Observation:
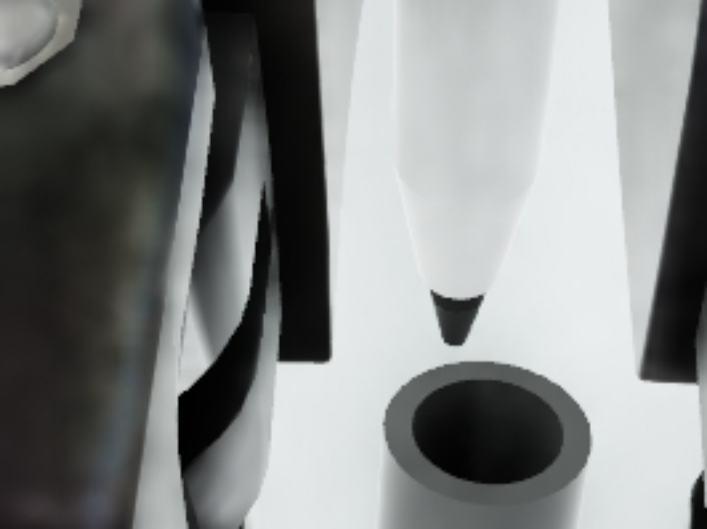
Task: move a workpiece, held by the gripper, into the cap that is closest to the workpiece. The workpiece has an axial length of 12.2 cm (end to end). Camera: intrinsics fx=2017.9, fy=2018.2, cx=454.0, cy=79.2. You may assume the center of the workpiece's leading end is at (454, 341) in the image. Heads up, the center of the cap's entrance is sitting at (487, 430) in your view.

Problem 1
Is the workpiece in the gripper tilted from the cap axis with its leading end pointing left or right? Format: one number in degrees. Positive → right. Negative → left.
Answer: 1
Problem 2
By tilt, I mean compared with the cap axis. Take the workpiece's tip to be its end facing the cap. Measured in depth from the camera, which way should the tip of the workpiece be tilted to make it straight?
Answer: Toward the camera
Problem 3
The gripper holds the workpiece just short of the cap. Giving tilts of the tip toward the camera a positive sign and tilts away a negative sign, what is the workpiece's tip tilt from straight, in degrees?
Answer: -12°
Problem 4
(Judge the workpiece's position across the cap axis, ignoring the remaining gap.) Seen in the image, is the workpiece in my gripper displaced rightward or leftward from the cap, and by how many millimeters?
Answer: Leftward, 2.6 mm
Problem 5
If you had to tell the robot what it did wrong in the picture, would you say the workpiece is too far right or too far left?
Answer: I'd say it's too far left.
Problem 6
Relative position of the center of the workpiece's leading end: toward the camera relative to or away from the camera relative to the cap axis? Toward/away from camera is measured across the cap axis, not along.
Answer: away
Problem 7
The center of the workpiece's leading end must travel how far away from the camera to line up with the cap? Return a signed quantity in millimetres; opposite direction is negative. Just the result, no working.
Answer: -3.5
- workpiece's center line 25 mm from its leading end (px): (473, 51)
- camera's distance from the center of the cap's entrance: 12.6 cm
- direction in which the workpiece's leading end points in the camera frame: [-0.04, 0.71, 0.70]
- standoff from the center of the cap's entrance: 3.8 mm
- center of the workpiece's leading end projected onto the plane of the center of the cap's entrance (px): (449, 387)
